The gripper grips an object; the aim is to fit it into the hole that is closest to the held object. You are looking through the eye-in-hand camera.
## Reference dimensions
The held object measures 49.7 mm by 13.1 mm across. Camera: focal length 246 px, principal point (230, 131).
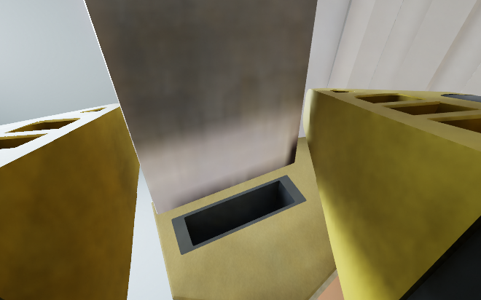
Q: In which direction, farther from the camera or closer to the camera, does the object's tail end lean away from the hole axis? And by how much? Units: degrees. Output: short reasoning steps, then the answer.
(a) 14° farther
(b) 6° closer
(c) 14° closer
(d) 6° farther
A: Leading end at (225, 174)
50 mm back along its center line: (212, 20)
If it were straight, that would be at (217, 27)
The difference has a component of 8.3 px farther from the camera
At about 1.49 px/mm, that's 8.3 / 1.49 = 5.6 mm
Its tail end leans asin(5.6 / 50) = 6° that way, so its leading end points closer to the camera
Answer: d

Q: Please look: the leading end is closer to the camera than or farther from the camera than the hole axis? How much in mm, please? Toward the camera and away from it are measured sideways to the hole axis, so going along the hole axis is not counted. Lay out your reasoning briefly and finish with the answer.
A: Leading end at (225, 174), hole at (240, 209)
Gap along the axis ≈ 34.8 mm
Pushed straight in, it lands at (227, 224)
Its miss has a component of 14.4 px closer to the camera
Scale that way ≈ 2.03 px/mm
Offset = 14.4 / 2.03 = 7.1 mm
Answer: Closer, 7.1 mm

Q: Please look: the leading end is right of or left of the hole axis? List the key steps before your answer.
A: Leading end at (225, 174), hole at (240, 209)
Gap along the axis ≈ 34.8 mm
Pushed straight in, it lands at (227, 224)
Its miss has a component of 13.4 px left
Scale that way ≈ 2.2 px/mm
Offset = 13.4 / 2.2 = 6.1 mm
Answer: Left
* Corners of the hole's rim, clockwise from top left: (183, 217), (279, 180), (295, 202), (192, 246)
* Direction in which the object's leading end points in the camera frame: [0.04, 0.82, 0.57]
